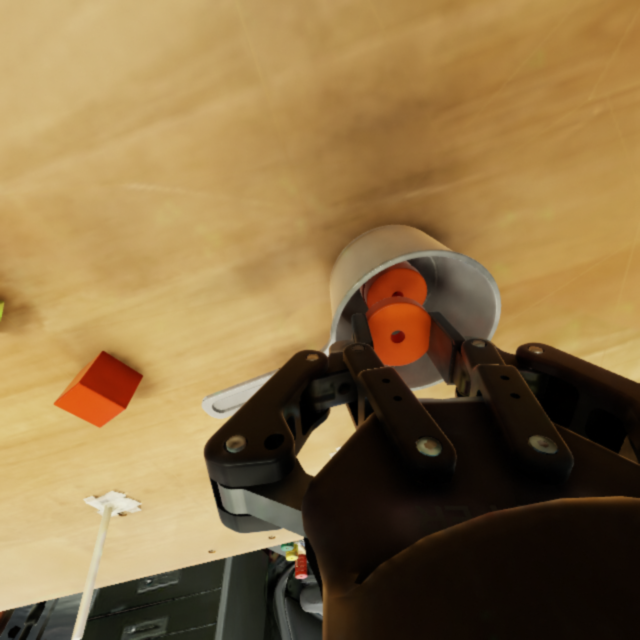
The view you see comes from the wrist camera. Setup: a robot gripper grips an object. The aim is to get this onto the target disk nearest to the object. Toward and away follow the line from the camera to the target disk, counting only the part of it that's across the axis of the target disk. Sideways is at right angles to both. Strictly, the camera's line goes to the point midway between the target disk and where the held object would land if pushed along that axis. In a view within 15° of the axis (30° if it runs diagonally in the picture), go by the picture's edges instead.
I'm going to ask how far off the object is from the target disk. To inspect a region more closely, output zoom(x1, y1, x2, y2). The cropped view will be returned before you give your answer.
zoom(270, 210, 450, 390)
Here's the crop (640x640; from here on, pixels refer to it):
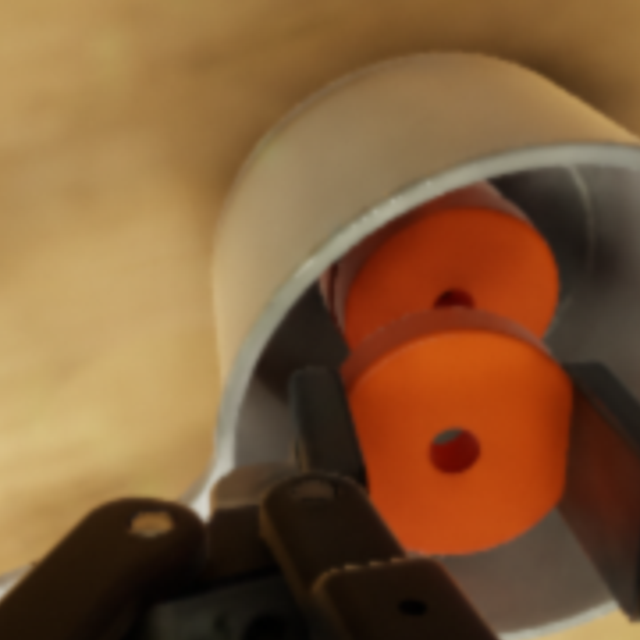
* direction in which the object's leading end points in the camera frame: [0.01, -0.41, 0.91]
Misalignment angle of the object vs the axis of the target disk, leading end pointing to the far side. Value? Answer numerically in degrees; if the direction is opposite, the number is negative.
11
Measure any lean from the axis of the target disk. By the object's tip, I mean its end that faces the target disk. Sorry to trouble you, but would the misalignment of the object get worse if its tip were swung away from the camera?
Yes
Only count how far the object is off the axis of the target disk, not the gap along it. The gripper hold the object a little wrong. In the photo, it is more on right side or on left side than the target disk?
Left side
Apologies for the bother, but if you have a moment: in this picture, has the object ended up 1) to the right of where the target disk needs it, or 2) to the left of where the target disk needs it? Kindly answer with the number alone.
2
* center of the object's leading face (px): (442, 419)
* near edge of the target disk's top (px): (408, 224)
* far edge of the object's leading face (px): (492, 509)
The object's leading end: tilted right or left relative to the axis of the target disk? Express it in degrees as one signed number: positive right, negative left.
0
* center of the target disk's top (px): (452, 309)
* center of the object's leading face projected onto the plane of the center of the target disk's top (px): (401, 335)
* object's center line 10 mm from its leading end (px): (456, 449)
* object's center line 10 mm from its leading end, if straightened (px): (462, 458)
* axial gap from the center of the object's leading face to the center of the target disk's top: 25 mm
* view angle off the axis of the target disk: 35°
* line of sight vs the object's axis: 28°
